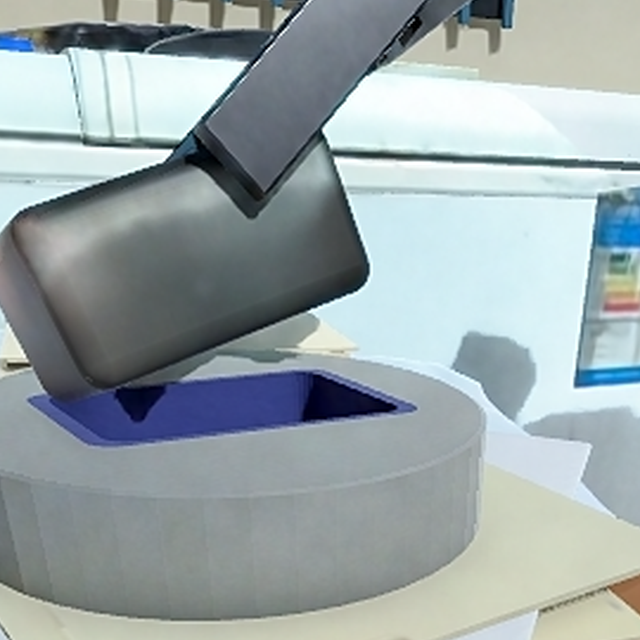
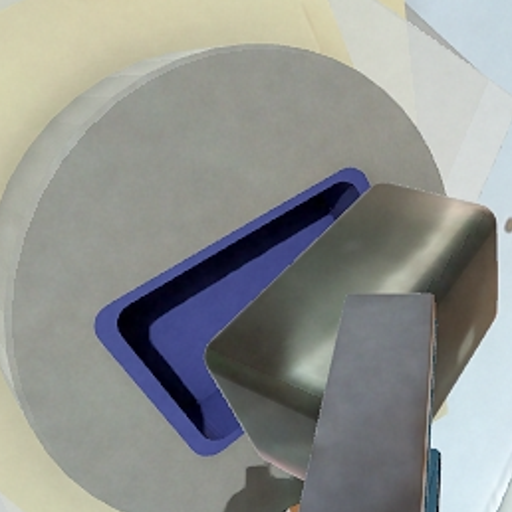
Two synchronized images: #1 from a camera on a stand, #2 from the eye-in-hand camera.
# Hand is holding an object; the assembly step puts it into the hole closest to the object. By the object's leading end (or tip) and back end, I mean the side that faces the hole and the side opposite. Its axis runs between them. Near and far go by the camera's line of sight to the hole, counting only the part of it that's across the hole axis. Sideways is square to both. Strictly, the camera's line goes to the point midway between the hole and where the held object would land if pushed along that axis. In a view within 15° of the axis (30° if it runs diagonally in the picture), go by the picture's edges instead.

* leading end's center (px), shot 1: (214, 347)
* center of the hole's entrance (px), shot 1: (226, 403)
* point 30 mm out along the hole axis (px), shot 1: (217, 287)
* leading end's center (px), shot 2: (314, 307)
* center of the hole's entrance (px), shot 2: (281, 304)
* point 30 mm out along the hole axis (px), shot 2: (338, 333)
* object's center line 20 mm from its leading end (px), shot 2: (373, 329)
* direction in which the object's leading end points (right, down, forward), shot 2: [-0.85, -0.30, 0.44]
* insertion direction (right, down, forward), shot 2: [-0.61, -0.26, 0.75]
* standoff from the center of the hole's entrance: 16 mm
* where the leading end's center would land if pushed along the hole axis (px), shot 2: (285, 293)
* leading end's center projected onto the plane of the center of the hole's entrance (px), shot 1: (219, 406)

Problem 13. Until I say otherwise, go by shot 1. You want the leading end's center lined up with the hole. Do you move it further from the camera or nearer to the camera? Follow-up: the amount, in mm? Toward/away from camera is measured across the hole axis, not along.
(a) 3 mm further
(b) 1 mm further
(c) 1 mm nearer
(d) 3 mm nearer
a

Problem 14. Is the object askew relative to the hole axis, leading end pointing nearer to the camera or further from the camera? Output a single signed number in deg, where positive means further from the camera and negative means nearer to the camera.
-10.0

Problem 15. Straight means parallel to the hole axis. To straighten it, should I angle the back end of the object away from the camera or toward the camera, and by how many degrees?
Toward the camera, 10.0 degrees

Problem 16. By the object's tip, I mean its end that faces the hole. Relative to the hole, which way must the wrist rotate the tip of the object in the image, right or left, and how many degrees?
Left, 20.3 degrees

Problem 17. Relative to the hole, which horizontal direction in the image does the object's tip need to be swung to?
Left

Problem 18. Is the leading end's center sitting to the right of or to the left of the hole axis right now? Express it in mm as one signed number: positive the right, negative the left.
-2

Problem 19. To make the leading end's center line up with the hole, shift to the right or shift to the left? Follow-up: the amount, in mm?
2 mm right

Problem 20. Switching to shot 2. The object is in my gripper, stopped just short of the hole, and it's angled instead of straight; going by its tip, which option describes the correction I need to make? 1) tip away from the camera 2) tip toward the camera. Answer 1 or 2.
1

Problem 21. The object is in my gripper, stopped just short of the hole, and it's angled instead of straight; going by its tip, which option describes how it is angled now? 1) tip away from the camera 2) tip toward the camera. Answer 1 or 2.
2
